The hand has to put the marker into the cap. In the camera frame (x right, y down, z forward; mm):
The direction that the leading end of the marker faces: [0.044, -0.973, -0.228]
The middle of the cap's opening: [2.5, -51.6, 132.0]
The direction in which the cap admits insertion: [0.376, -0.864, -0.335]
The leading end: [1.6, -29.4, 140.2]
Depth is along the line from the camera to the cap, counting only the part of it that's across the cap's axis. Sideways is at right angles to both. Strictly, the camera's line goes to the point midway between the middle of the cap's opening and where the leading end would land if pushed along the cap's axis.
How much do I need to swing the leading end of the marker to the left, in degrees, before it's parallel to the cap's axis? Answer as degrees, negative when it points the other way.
-20

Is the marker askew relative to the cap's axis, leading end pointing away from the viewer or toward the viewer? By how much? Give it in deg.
Away, 8°

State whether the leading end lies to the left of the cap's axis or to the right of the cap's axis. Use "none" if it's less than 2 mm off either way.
Right
